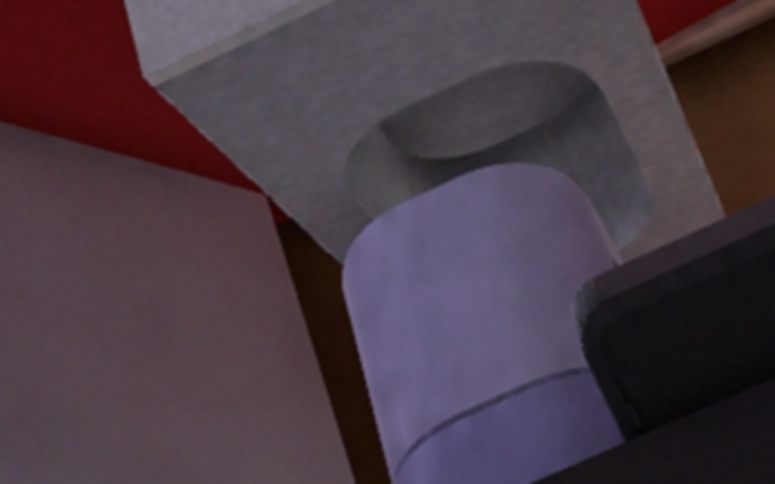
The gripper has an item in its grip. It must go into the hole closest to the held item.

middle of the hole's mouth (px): x=512, y=195
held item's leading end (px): x=510, y=306
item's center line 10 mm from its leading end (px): x=541, y=399
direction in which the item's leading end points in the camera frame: [-0.27, -0.78, 0.56]
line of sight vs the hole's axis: 59°
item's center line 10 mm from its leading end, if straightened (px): x=545, y=408
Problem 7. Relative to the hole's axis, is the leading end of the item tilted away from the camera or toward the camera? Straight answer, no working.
away
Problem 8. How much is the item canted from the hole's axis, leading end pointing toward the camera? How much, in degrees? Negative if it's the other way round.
-10
